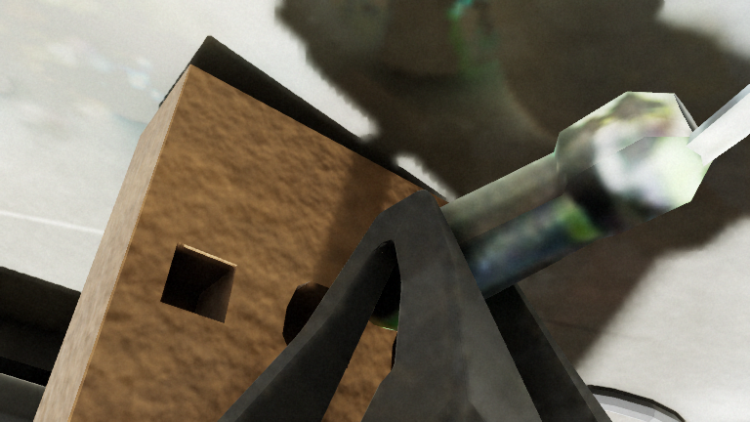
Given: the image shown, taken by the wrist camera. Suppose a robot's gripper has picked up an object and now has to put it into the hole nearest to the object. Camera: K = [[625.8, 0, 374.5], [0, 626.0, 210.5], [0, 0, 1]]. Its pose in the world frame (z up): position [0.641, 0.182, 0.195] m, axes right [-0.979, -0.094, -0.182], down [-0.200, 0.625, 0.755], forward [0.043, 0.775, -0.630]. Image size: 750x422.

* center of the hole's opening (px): (322, 326)
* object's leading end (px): (374, 300)
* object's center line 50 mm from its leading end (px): (555, 196)
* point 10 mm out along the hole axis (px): (344, 314)
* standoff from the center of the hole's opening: 20.0 mm
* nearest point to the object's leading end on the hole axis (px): (369, 301)
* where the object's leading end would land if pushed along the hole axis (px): (327, 325)
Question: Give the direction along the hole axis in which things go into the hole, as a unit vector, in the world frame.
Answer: [0.54, 0.84, 0.00]
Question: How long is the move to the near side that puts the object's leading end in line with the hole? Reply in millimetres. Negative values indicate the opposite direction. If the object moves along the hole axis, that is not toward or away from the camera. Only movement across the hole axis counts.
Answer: 1.7
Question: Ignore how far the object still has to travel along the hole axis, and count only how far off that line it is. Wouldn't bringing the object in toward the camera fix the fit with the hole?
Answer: Yes
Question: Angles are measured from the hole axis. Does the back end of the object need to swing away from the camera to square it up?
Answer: No
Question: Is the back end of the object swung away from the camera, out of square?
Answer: Yes
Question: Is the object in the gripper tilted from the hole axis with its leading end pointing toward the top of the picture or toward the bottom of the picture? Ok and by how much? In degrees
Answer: down, 1°
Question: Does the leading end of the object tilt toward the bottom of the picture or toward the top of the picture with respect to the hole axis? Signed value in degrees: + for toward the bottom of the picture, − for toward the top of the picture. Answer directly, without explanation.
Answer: 1
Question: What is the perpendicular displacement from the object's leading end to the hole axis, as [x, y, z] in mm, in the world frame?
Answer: [1.2, -0.7, 1.0]
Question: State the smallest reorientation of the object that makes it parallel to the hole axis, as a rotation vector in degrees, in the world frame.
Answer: [-7, 5, 5]
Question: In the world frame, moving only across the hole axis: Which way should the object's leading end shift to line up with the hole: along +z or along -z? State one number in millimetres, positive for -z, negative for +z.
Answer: -1.0
